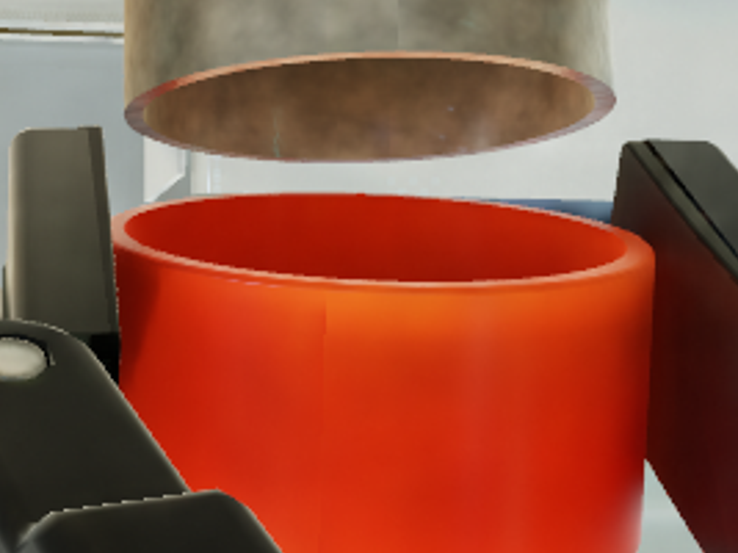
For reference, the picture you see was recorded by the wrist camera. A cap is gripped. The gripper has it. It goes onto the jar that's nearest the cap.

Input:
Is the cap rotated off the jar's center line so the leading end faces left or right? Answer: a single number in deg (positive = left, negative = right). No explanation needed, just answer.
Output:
-3
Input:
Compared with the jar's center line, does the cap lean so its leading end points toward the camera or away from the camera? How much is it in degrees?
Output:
20° toward
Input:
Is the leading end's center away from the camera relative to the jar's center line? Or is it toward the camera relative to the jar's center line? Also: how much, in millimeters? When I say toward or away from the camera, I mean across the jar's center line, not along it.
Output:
3.0 mm away
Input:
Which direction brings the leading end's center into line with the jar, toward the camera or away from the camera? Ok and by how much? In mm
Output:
3.0 mm toward
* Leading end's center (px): [368, 232]
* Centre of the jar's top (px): [363, 113]
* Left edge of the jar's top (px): [123, 121]
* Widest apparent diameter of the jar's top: 492 px
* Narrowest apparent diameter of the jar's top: 111 px
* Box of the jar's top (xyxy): [123, 51, 615, 163]
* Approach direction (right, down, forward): [0.02, -0.97, 0.23]
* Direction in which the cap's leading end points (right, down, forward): [0.00, -0.99, -0.12]
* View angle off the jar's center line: 77°
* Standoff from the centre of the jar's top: 9.0 mm
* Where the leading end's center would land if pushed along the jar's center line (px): [364, 122]
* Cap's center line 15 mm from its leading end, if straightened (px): [374, 423]
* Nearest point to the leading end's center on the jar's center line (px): [367, 226]
